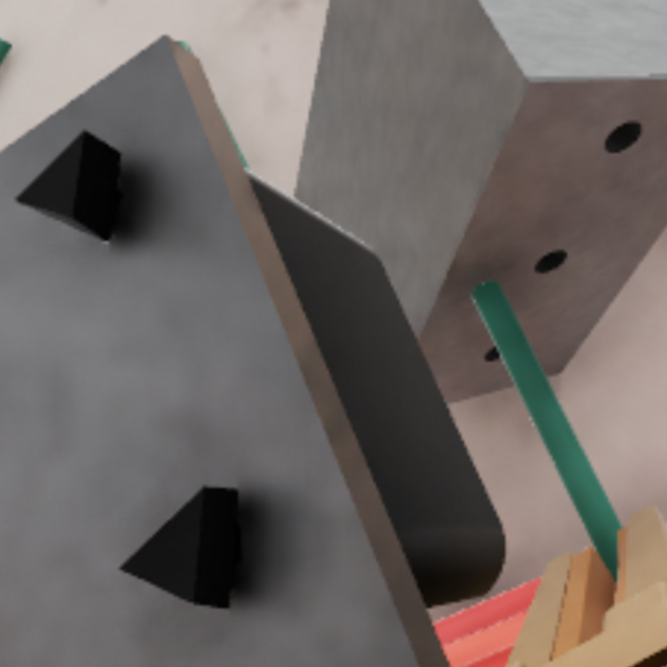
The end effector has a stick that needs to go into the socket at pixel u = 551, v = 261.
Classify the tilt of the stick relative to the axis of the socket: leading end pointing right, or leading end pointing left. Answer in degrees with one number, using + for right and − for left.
1
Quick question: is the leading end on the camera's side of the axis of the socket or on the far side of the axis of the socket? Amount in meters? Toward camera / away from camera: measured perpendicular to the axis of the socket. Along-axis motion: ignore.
Camera's side, 0.0078 m
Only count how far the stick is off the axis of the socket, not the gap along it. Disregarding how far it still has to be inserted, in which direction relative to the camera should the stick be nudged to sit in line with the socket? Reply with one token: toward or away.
away
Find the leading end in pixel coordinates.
(484, 288)
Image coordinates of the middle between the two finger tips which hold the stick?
(624, 574)
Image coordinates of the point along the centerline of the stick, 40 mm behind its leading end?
(594, 509)
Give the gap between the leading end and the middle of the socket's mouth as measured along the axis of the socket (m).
0.0024 m
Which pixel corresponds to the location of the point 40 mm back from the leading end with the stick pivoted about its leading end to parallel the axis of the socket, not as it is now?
(598, 506)
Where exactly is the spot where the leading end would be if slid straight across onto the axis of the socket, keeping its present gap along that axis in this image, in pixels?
(557, 272)
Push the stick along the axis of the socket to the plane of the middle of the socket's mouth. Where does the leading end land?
(478, 276)
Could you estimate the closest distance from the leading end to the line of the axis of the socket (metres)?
0.0143 m
